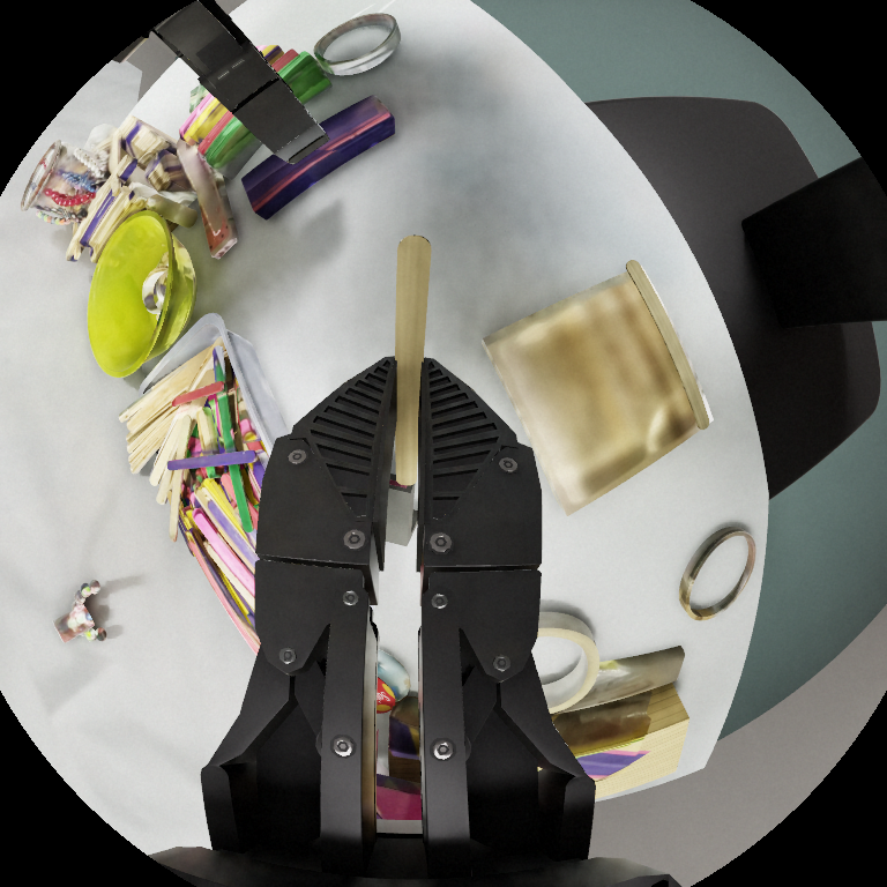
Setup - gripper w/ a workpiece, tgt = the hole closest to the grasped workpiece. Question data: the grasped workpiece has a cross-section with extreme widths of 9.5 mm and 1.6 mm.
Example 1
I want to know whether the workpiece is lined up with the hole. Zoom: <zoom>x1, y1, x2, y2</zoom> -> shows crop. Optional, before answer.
<zoom>330, 420, 450, 540</zoom>
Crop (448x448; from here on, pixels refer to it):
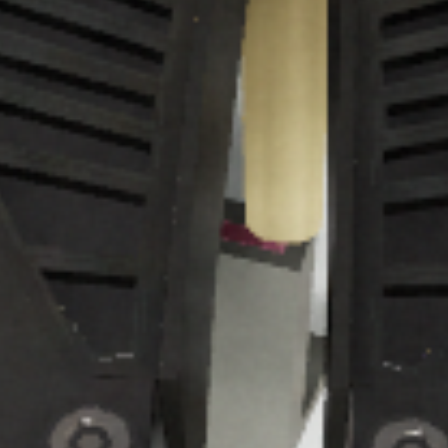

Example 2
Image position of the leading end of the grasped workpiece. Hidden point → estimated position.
(283, 237)

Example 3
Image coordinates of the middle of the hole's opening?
(241, 233)

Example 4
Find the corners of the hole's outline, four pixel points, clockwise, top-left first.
(205, 217), (283, 236), (277, 250), (198, 231)

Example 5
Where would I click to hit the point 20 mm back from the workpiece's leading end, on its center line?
(285, 131)

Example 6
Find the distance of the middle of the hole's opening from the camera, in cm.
16.7 cm

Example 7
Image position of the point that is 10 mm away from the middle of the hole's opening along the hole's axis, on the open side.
(242, 179)

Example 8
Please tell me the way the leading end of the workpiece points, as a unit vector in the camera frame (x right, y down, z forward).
[-0.09, 0.69, 0.72]

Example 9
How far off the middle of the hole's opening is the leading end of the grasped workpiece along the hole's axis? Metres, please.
0.0010 m

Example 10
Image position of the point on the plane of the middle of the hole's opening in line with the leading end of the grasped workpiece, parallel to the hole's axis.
(283, 242)

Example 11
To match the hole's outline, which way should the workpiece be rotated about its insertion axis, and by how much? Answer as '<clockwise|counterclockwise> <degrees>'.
clockwise 12.3

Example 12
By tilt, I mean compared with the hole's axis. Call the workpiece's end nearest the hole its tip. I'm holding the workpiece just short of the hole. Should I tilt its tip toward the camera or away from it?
Toward the camera.

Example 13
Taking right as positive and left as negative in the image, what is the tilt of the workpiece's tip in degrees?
1.8°

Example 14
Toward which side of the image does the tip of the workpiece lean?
Right

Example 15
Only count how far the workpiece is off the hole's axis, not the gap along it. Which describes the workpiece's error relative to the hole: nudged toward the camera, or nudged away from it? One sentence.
It's nudged toward the camera.

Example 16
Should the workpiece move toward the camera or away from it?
away
